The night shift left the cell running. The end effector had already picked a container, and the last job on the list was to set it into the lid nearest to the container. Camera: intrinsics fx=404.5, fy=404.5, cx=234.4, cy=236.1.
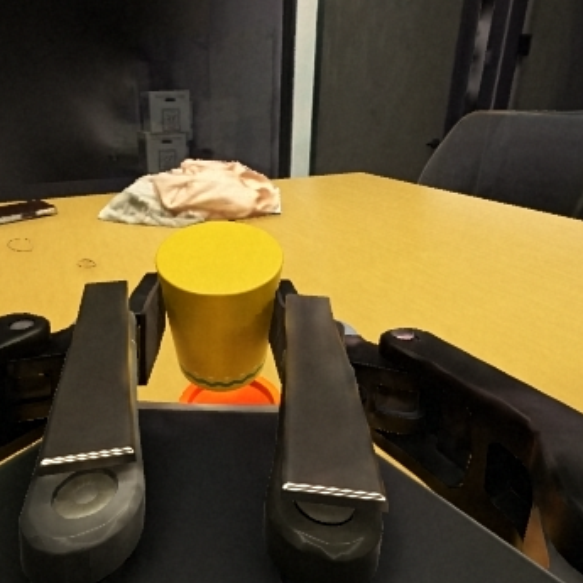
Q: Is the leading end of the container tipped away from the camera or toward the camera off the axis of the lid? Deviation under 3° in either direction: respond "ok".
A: Away

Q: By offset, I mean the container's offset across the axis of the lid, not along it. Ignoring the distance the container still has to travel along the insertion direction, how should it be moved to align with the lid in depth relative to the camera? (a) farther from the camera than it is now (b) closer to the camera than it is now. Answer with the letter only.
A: a

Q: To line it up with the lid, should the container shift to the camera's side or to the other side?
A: the other side

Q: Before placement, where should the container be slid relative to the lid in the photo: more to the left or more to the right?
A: It should be slid more to the right.

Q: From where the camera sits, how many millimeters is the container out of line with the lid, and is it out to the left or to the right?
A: 3.5 mm, to the left

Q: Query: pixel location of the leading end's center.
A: (222, 355)

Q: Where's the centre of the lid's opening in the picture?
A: (231, 403)

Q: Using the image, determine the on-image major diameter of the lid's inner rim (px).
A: 86

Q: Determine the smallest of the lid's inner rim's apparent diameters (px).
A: 61

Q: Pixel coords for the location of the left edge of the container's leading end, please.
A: (177, 356)

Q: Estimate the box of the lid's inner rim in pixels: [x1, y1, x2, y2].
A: [188, 375, 274, 437]

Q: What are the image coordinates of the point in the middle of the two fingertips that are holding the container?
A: (218, 302)

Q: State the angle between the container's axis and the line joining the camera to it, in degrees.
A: 41

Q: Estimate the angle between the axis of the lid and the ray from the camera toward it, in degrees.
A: 49

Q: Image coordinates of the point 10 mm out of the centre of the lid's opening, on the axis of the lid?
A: (230, 384)

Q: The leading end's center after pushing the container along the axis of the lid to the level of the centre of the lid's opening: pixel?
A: (223, 425)

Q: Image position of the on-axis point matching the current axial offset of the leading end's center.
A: (230, 336)

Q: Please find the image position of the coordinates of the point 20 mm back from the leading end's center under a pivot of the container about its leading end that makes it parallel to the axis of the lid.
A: (221, 309)
